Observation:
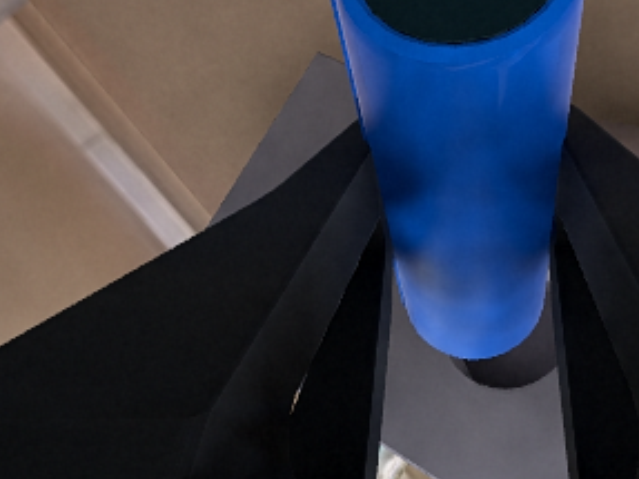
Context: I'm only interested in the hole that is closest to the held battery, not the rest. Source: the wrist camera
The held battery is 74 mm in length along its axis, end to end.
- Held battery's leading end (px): (472, 298)
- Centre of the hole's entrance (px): (505, 323)
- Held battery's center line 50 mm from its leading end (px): (463, 119)
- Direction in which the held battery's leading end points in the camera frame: [0.11, 0.36, 0.93]
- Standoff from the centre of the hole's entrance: 33.1 mm
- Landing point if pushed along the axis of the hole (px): (511, 346)
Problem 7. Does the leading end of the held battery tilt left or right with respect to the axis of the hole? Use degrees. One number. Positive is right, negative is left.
-12
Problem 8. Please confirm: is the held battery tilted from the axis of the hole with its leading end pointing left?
Yes
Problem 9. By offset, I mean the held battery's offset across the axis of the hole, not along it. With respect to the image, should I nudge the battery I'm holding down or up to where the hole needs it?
up
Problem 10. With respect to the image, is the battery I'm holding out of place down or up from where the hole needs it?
down
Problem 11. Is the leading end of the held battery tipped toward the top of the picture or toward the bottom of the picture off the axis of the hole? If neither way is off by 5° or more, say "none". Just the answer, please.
Down
